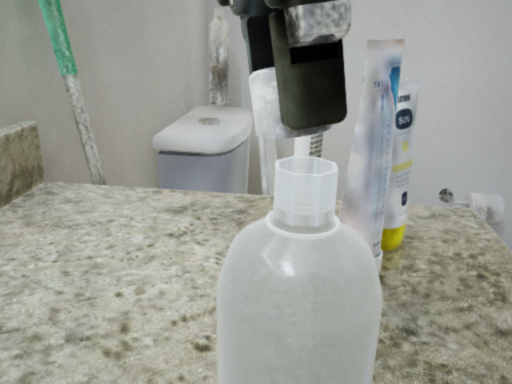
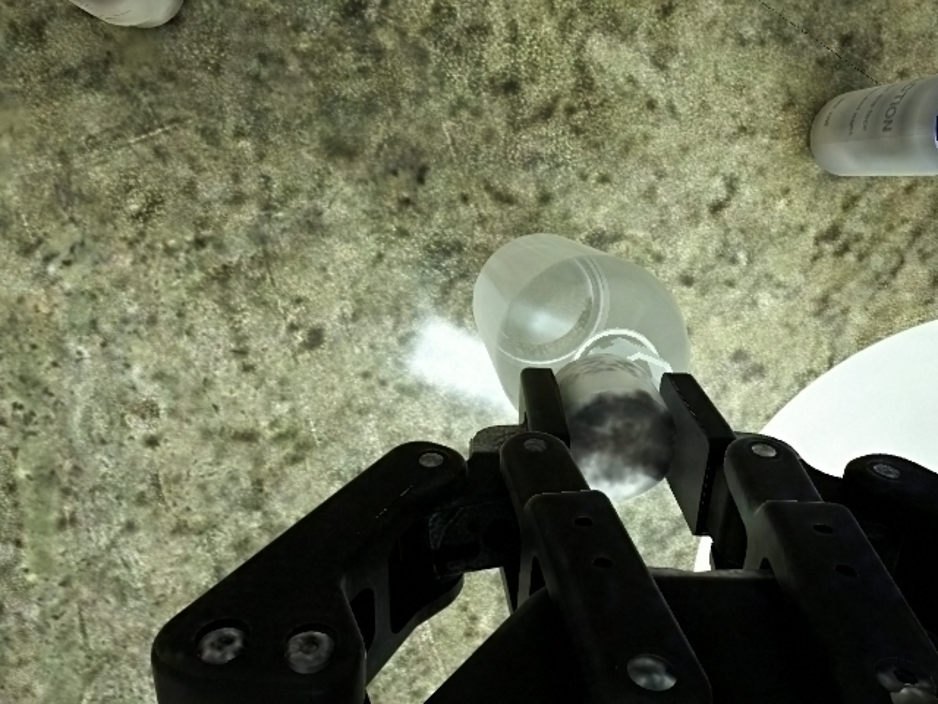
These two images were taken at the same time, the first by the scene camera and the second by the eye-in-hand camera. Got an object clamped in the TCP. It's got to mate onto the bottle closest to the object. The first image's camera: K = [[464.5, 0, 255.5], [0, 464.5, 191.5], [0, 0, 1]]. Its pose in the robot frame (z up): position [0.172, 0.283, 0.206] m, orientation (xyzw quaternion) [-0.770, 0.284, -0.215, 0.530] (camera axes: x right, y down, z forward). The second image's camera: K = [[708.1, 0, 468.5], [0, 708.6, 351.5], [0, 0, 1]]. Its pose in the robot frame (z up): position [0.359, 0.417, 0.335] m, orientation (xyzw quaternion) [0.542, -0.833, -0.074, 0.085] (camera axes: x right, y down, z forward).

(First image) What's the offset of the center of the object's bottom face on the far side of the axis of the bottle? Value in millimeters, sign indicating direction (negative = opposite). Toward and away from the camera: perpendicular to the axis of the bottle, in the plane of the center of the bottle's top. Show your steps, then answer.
The first image: leading end at [294, 129], bottle at [306, 164]
The second image: leading end at [599, 407], bottle at [637, 395]
Let g be the gap along the axis, d the offset away from the first image's camera, and s the offset to the right in the first image
s ≈ -4.9 mm
In the first image it looks 12.9 mm out along the axis: 0.96 g + 0.29 d = 12.9
In the second image it looks -4.5 mm out along the axis: 0.39 g - 0.87 d - 0.3 s = -4.5
Solving: g = 10.0 mm, d = 11.3 mm
Answer: 11.3

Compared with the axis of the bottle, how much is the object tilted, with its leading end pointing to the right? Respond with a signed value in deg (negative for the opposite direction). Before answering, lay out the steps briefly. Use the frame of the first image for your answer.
Leading end at [294, 129]
10 mm back along its center line: [291, 101]
If it were straight, that would be at [296, 101]
The difference has a component of 4.5 px to the left
At about 2.78 px/mm, that's 4.5 / 2.78 = 1.6 mm
Its back end leans asin(1.6 / 10) = 9° that way, so its leading end points to the right
Answer: 9

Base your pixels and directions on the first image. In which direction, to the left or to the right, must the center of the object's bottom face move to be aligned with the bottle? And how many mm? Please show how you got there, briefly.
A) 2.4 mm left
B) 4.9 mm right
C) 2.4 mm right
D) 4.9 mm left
Leading end at [294, 129], bottle at [306, 164]
Gap along the axis ≈ 10.1 mm
Pushed straight on, it lands at [292, 155]
Its miss has a component of 13.6 px to the left
Scale that way ≈ 2.76 px/mm
Offset = 13.6 / 2.76 = 4.9 mm
Answer: B

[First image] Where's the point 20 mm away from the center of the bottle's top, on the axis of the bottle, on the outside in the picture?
[310, 108]

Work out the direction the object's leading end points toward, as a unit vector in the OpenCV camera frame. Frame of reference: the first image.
[0.13, 0.94, 0.32]

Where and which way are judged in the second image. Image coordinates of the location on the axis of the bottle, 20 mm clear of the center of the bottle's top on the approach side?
[662, 419]

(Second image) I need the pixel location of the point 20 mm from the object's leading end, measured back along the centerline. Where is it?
[614, 446]

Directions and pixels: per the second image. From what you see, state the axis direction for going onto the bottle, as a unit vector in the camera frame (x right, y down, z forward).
[-0.06, -0.22, 0.97]

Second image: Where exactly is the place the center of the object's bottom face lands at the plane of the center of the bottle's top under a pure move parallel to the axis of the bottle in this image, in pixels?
[590, 396]
